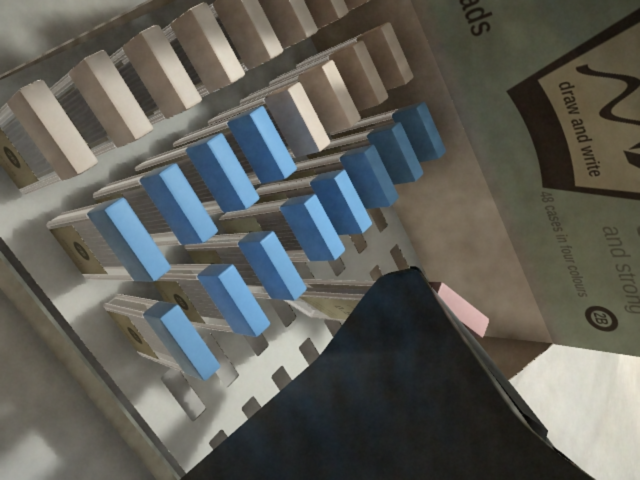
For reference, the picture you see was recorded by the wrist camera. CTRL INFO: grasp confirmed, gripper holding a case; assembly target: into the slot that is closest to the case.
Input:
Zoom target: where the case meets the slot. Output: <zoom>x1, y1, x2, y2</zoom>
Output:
<zoom>220, 190, 400, 370</zoom>
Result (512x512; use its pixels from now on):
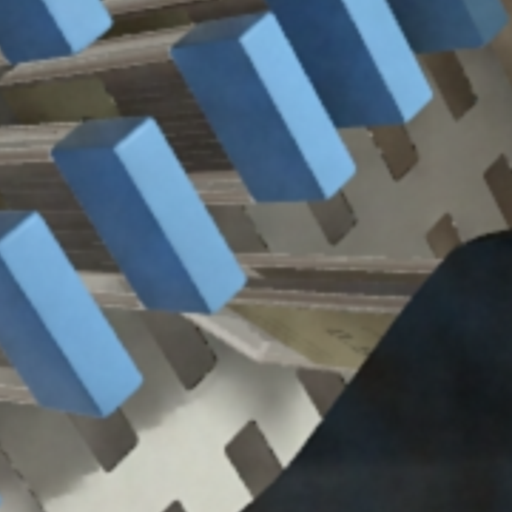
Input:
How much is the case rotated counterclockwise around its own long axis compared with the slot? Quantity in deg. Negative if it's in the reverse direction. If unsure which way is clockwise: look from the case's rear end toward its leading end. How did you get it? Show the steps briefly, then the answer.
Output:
Across its leading end, its midline runs from (201, 328) to (221, 288)
Matched to the slot, that would run from (195, 322) to (227, 294)
So it's rolled about 23° counterclockwise
Answer: 23
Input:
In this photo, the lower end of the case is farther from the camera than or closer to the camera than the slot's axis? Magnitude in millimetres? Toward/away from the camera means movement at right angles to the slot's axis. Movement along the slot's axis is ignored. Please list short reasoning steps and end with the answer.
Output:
Leading end at (211, 308), slot at (168, 319)
Gap along the axis ≈ 2.6 mm
Pushed straight in, it lands at (197, 307)
Its miss has a component of 28.6 px farther from the camera
Scale that way ≈ 6.86 px/mm
Offset = 28.6 / 6.86 = 4.2 mm
Answer: Farther, 4.2 mm
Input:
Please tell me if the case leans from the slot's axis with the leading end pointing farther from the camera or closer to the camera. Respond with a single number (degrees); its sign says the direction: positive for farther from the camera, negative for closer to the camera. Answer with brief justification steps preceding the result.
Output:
If it were straight, the case would be seen about 38° from end-on
It's seen about 31° from end-on
Its rear end leans 38 - 31 = 7° closer to the camera, so its leading end points farther from the camera
Answer: 7
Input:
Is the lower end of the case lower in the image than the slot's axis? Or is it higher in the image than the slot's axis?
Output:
Higher
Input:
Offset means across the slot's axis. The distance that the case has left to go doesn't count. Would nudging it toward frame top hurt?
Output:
Yes
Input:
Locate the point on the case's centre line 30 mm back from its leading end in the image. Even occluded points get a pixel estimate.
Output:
(365, 319)
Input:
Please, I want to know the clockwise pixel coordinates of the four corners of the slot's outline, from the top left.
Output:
(113, 274), (148, 243), (220, 362), (187, 394)
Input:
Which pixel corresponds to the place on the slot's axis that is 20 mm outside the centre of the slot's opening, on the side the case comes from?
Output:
(278, 328)
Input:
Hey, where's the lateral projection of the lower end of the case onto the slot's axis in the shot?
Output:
(181, 320)
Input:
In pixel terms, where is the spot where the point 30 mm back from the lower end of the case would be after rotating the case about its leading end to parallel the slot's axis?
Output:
(389, 320)
